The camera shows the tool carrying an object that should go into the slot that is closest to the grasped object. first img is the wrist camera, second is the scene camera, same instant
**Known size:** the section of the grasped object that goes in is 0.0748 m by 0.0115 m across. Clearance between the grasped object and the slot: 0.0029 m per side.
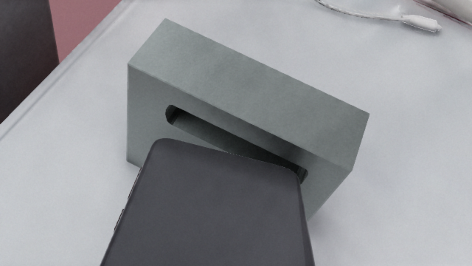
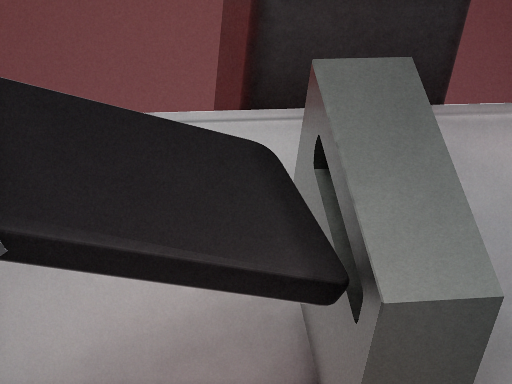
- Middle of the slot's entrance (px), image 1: (234, 145)
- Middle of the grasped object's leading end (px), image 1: (225, 160)
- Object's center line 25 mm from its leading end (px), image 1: (223, 186)
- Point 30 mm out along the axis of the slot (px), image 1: (210, 191)
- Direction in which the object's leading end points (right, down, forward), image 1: [0.02, -0.43, 0.90]
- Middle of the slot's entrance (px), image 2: (336, 223)
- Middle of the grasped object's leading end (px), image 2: (305, 223)
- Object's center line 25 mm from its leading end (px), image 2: (252, 212)
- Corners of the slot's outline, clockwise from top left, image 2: (317, 129), (364, 294), (356, 328), (312, 163)
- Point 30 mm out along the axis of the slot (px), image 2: (252, 227)
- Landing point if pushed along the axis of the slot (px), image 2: (336, 221)
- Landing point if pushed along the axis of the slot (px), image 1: (233, 144)
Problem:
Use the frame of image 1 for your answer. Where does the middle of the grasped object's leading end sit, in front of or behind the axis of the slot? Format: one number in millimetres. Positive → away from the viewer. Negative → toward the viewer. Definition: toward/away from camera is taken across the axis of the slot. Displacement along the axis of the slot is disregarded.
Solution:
-1
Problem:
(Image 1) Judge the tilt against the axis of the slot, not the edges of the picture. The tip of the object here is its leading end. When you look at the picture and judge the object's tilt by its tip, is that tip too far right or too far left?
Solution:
The tip is too far left.
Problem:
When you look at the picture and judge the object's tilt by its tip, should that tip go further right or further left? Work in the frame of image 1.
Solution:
The tip should go further right.
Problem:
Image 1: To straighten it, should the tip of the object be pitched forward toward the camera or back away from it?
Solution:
The tip should be pitched forward toward the camera.
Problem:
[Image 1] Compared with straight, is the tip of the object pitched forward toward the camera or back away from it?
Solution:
The tip is pitched back away from the camera.
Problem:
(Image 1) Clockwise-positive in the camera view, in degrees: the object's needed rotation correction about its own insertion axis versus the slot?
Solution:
3.0°
